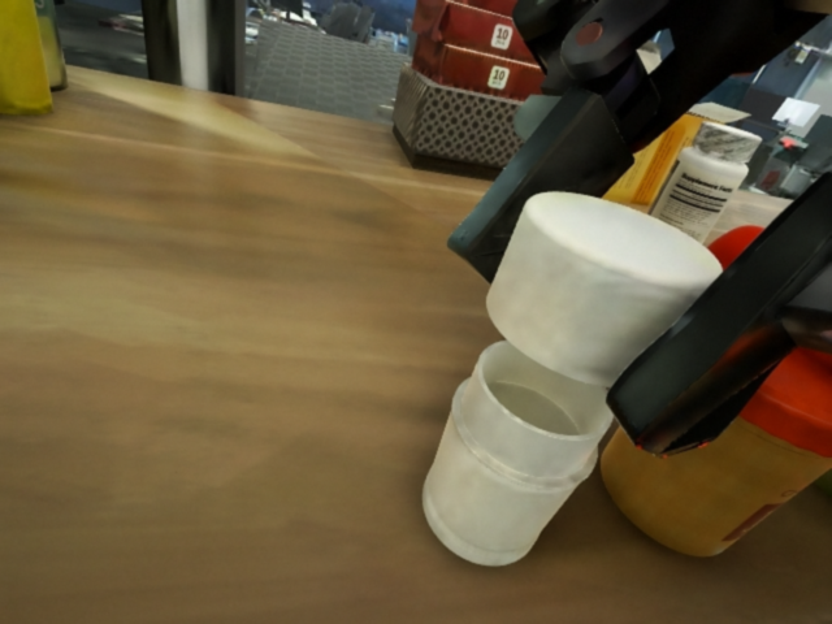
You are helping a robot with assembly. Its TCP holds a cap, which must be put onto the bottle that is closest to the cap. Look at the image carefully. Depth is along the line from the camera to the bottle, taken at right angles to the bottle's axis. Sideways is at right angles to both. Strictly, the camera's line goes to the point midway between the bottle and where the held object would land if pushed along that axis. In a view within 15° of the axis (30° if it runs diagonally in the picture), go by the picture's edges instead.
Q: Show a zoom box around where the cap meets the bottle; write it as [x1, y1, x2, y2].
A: [340, 80, 770, 510]
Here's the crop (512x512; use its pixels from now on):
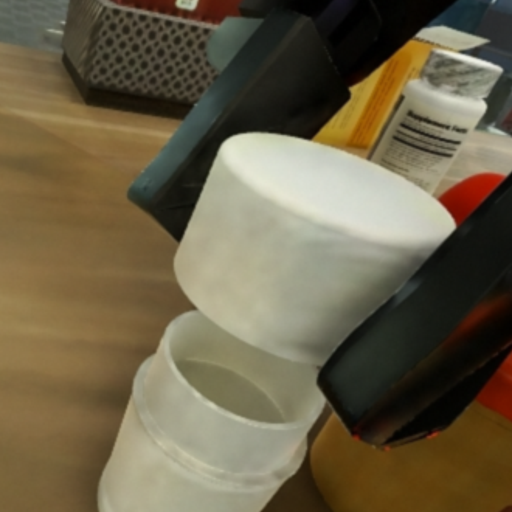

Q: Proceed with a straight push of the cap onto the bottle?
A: Not yet. Shift the cap 1 mm right and 3 mm away from the camera. Then slide it straight on.

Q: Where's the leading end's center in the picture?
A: (275,292)

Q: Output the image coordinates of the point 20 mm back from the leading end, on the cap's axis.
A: (336,175)

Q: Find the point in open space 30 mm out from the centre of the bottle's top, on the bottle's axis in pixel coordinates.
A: (321,214)

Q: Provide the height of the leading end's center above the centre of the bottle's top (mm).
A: 17 mm

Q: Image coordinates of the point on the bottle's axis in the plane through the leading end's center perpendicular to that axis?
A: (284,285)

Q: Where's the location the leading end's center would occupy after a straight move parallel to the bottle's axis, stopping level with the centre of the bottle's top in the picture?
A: (235,369)
